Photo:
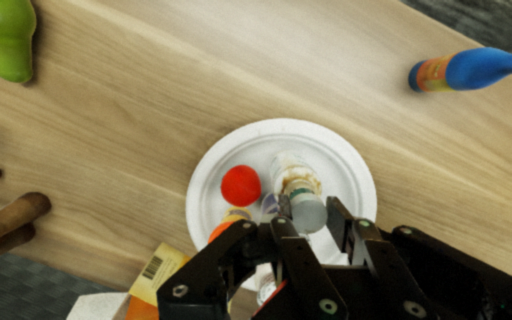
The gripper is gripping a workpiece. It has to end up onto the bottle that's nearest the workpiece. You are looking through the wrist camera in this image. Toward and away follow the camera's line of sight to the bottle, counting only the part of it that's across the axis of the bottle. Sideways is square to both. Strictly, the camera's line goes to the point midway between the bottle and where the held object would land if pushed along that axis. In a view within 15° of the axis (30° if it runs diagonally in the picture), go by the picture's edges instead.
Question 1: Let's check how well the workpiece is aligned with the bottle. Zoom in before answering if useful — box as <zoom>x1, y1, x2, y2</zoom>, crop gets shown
<zoom>240, 140, 340, 240</zoom>
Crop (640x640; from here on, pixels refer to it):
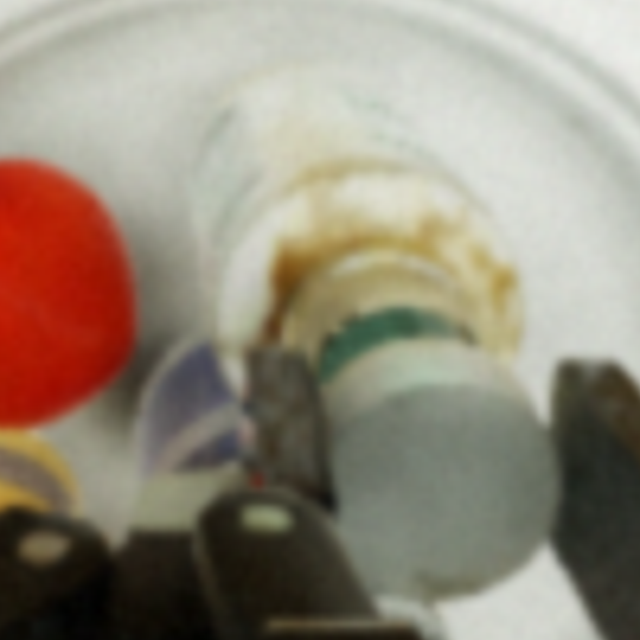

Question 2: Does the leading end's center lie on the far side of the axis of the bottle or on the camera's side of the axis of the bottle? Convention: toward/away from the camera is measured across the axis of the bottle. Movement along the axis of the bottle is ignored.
far side

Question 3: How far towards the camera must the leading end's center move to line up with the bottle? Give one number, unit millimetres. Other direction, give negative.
3.7

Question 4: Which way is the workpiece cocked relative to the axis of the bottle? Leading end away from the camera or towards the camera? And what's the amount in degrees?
away, 1°

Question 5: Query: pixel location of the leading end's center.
[420, 446]

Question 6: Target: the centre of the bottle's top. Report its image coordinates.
[397, 381]

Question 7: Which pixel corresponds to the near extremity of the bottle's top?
[364, 304]

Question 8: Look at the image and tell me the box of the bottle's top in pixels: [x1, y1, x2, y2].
[309, 299, 486, 462]

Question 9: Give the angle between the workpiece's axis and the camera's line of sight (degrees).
28°

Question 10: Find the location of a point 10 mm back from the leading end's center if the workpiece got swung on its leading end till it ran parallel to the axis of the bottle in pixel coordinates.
[438, 489]

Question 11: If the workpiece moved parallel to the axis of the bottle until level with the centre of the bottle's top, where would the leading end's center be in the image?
[404, 409]

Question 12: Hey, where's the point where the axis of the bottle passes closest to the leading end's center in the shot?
[413, 417]
